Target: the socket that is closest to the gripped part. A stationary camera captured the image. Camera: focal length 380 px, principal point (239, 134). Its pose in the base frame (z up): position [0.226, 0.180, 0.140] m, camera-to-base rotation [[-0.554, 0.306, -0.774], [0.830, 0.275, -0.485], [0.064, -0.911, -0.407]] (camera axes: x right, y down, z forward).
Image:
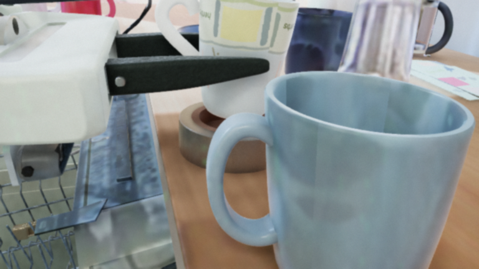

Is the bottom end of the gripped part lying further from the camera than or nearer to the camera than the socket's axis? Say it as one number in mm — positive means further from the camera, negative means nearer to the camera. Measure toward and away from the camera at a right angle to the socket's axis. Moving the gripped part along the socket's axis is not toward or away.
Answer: 0.4

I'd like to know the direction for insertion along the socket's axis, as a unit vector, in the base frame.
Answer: [0.00, 0.00, -1.00]

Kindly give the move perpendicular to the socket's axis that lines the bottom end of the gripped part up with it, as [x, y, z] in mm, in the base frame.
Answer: [0.2, 0.4, 0.0]

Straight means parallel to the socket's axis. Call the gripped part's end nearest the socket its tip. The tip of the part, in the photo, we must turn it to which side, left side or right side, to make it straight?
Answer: right

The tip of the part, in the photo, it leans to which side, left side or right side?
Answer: left

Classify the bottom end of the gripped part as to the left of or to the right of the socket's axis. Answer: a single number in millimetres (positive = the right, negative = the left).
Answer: -0.3
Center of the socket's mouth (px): (234, 116)
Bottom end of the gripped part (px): (234, 110)
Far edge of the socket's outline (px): (234, 105)
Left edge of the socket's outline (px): (198, 114)
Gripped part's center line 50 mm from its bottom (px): (242, 48)
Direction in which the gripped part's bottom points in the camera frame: [-0.14, 0.91, 0.39]
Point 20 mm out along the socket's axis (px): (235, 93)
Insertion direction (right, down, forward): [-0.06, 0.91, 0.41]
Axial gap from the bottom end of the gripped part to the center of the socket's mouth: 5.8 mm
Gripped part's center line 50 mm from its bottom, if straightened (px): (238, 47)
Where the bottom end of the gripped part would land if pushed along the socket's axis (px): (233, 116)
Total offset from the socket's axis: 0.4 mm
